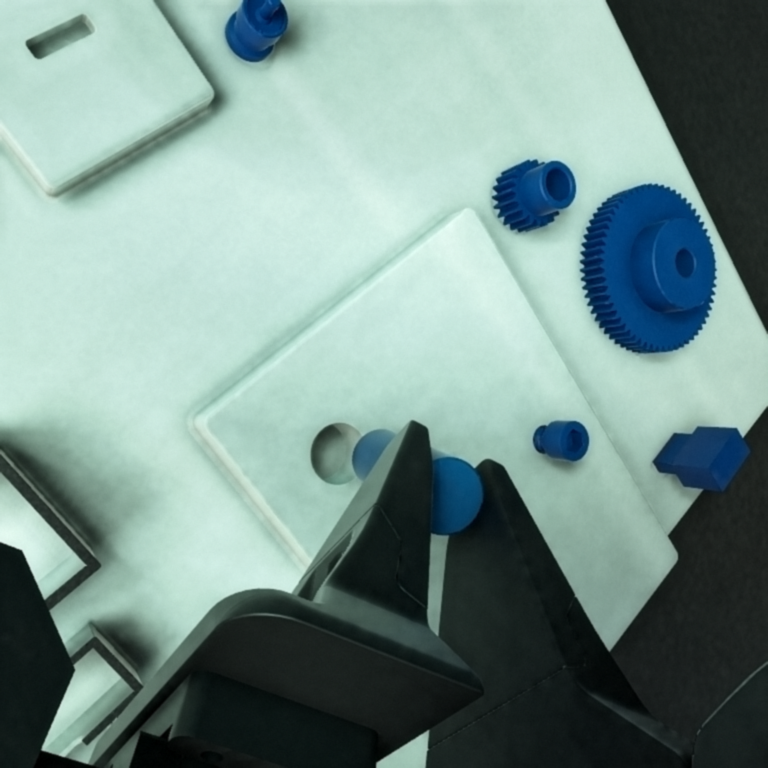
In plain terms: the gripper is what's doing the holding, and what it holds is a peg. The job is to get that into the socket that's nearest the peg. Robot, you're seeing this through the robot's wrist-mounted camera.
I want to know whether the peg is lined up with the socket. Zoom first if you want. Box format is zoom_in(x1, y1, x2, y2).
zoom_in(200, 280, 550, 630)
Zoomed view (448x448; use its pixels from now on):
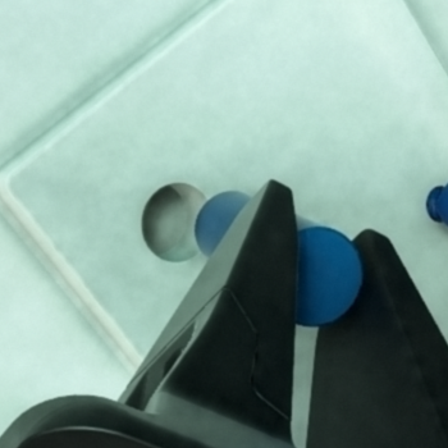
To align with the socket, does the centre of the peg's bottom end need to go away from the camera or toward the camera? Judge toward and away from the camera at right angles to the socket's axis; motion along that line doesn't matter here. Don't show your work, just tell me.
toward
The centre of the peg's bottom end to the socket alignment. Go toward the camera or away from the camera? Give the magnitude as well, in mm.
toward, 6.5 mm
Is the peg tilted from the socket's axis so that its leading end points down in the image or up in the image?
up
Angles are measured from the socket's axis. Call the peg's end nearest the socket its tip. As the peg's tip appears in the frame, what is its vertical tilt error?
Tip tilted up
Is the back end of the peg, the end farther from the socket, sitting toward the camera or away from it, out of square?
Toward the camera
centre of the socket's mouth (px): (178, 222)
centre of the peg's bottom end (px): (231, 228)
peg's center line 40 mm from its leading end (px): (297, 266)
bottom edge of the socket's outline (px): (172, 261)
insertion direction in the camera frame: [-0.48, 0.02, 0.88]
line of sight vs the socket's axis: 25.2 degrees
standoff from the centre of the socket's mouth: 11.7 mm
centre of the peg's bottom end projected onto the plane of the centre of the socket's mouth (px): (205, 224)
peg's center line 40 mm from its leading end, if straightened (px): (343, 245)
